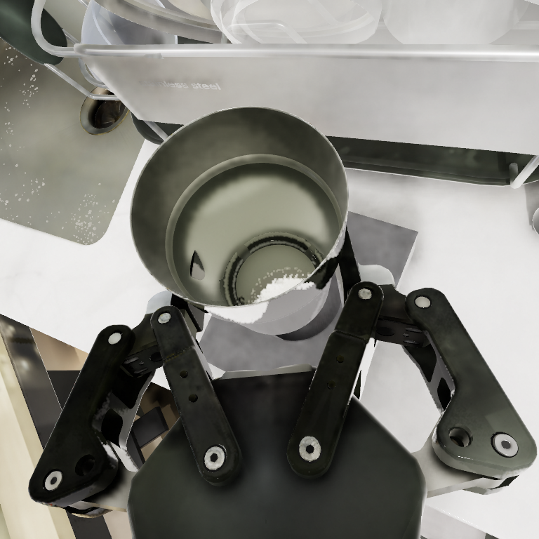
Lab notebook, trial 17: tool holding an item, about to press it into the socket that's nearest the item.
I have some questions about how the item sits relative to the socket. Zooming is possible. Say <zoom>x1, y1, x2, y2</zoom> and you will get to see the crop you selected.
<zoom>180, 140, 480, 440</zoom>
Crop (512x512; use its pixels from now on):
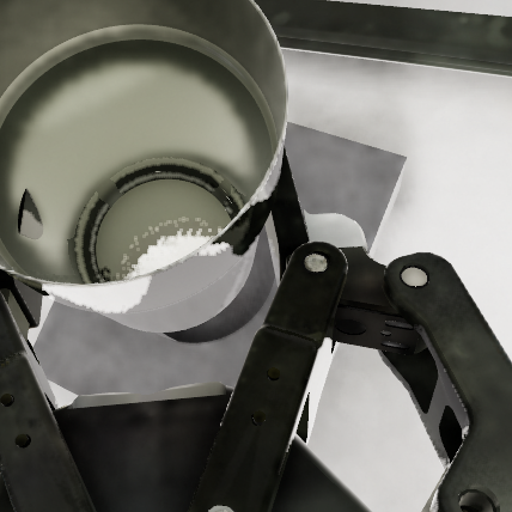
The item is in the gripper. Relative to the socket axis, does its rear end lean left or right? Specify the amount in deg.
8 degrees right
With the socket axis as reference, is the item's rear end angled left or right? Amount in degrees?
8 degrees right
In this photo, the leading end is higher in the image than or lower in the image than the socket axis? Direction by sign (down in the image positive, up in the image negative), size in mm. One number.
0.8
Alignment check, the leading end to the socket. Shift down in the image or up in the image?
Up
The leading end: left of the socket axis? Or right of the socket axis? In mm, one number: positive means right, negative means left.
-2.5
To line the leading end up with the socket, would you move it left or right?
Right
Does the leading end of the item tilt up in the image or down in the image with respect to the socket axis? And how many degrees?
3 degrees down
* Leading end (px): (165,245)
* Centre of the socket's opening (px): (194,259)
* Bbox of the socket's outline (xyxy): [117, 182, 276, 342]
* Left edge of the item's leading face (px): (85,247)
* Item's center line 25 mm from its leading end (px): (153,221)
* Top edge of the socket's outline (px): (192,181)
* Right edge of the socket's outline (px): (276,255)
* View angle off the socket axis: 17 degrees
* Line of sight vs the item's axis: 17 degrees
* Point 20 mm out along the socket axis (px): (180,248)
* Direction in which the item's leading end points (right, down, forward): [0.15, 0.30, 0.94]
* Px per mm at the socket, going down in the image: 2.7
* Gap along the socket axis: 29.8 mm
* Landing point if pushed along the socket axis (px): (187,262)
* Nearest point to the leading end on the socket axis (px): (172,242)
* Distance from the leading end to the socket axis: 2.6 mm
